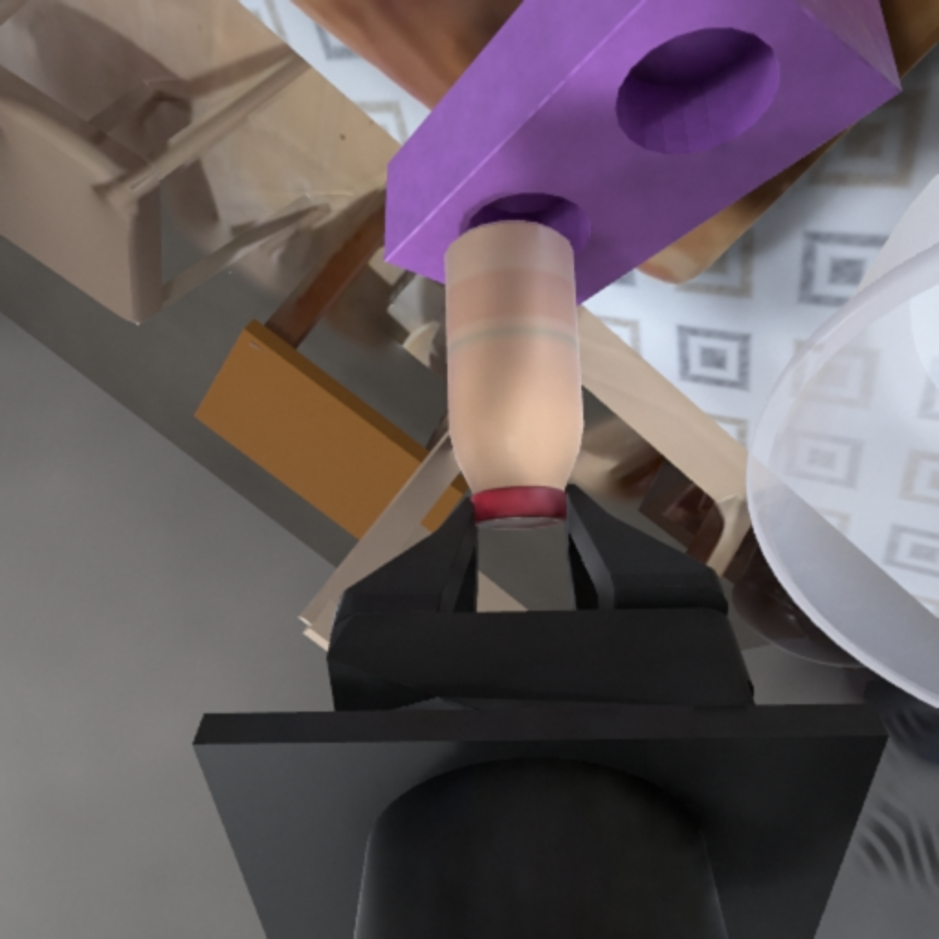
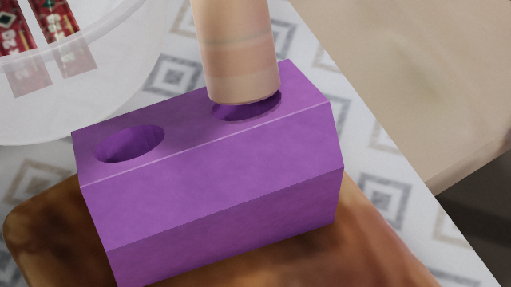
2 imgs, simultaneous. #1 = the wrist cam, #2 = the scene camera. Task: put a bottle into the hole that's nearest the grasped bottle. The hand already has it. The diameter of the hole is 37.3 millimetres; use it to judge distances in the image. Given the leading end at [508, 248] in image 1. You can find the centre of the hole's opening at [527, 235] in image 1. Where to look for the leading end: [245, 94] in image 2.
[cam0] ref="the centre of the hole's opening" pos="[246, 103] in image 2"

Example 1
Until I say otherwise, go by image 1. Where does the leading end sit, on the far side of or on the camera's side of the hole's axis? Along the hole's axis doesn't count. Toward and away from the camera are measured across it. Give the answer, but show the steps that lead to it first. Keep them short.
Image 1: leading end at [508, 248], hole at [527, 235]
Image 2: leading end at [245, 94], hole at [246, 103]
Let g be the gap along the axis, d the offset away from image 1's camera, and s the offset to the right in image 1
s ≈ -6.0 mm
In image 1 it looks 3.4 mm out along the axis: 0.8 g + 0.6 d + 0.01 s = 3.4
In image 2 it looks 0.7 mm across the axis (right is positive): 0.67 d - 0.74 s = 0.7
Solving: g = 8.5 mm, d = -5.6 mm
Answer: Camera's side
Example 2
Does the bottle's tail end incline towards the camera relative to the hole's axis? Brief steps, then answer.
If it were straight, the bottle would be seen about 54° from end-on
It's seen about 62° from end-on
Its tail end leans 62 - 54 = 8° away from the camera, so its leading end points towards the camera
Answer: No
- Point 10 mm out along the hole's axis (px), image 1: [528, 263]
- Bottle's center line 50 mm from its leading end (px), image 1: [515, 415]
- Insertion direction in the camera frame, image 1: [-0.01, -0.94, 0.35]
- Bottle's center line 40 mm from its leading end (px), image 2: [231, 17]
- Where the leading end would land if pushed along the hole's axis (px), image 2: [249, 109]
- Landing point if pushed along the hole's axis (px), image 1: [507, 224]
